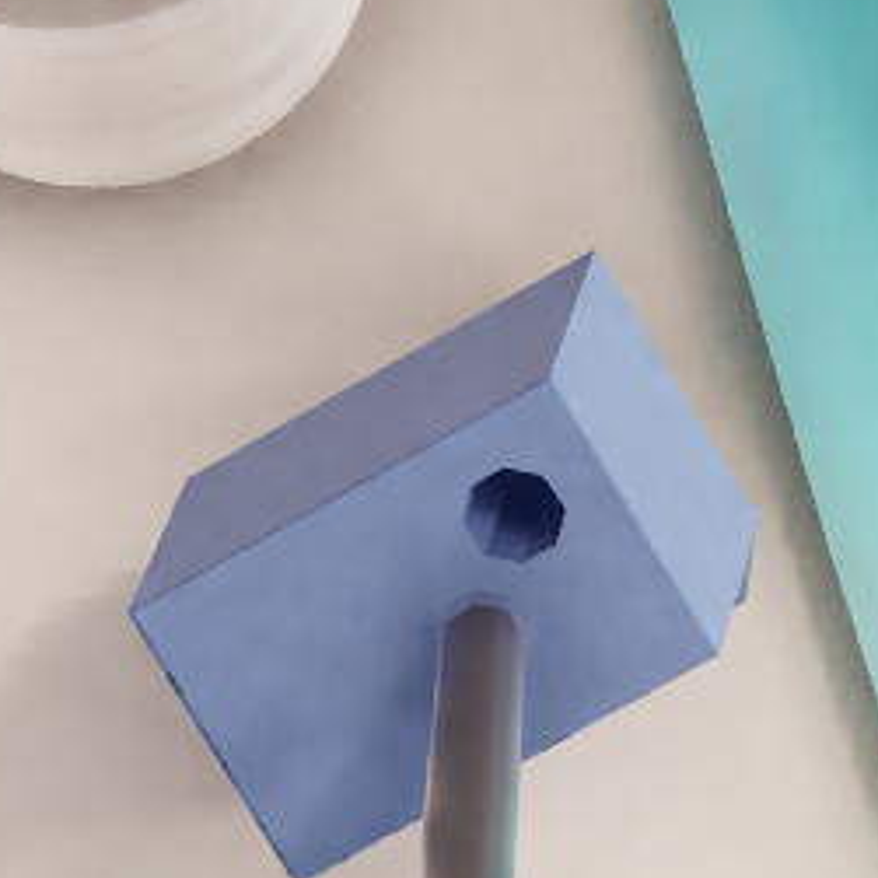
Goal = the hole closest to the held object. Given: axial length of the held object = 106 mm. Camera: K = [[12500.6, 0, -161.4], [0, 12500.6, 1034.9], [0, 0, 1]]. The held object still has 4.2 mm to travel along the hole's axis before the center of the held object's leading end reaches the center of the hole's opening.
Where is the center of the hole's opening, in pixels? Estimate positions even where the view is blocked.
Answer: [514, 515]
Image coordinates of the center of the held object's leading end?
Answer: [482, 625]
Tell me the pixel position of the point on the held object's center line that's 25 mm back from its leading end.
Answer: [471, 740]
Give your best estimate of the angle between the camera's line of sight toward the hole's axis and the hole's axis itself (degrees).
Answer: 16 degrees
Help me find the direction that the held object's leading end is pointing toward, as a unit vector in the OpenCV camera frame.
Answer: [0.08, -0.33, 0.94]
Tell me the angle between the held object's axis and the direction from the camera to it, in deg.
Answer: 18 degrees
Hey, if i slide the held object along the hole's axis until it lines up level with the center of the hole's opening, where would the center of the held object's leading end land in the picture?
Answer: [487, 609]
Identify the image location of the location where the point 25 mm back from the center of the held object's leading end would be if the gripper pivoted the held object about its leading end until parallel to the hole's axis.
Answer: [446, 727]
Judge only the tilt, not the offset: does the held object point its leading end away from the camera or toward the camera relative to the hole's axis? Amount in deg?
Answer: Toward, 1 degree
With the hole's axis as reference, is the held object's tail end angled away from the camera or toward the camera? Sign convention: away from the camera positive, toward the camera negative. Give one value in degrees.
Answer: +1
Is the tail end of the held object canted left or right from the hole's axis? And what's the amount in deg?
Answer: Right, 4 degrees
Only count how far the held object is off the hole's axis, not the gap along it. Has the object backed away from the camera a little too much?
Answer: Yes
